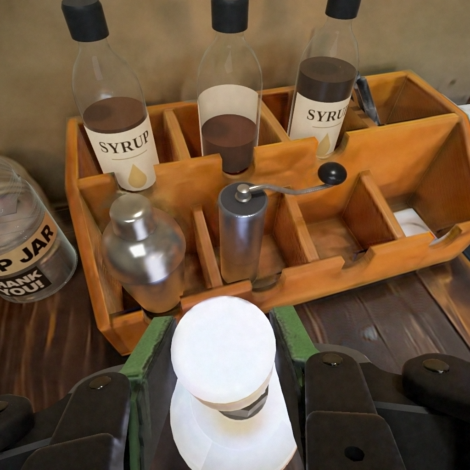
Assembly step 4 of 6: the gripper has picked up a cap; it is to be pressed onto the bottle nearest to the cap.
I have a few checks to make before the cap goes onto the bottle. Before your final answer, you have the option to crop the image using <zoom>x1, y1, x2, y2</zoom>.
<zoom>120, 240, 320, 440</zoom>
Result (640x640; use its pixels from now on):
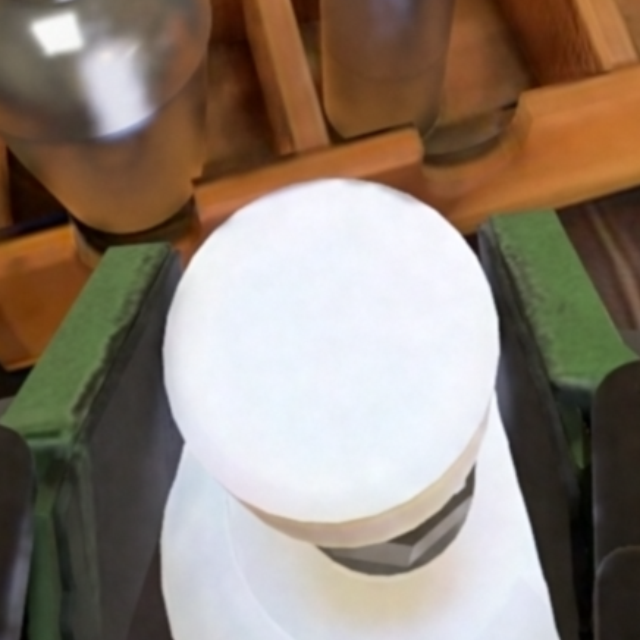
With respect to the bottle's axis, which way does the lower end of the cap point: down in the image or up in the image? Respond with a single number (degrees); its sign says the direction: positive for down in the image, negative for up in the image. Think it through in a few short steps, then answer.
Lower end at [345, 381]
20 mm back along its center line: [328, 329]
If it were straight, that would be at [344, 320]
The difference has a component of 8.8 px down in the image
At about 10.24 px/mm, that's 8.8 / 10.24 = 0.9 mm
Its upper end leans asin(0.9 / 20) = 3° that way, so its lower end points up in the image
=> -3
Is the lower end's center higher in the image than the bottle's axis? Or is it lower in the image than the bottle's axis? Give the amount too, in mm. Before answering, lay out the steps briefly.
Lower end at [345, 381], bottle at [384, 437]
Gap along the axis ≈ 30.9 mm
Pushed straight on, it lands at [345, 449]
Its miss has a component of 12.5 px down in the image
Scale that way ≈ 7.75 px/mm
Offset = 12.5 / 7.75 = 1.6 mm
=> lower, 1.6 mm
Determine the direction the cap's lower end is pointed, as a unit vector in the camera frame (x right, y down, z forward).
[0.06, 0.58, 0.81]
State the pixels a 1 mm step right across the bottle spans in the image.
7.2
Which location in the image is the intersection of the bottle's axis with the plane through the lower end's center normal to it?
[392, 367]
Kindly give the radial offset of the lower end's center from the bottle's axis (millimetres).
5.6 mm
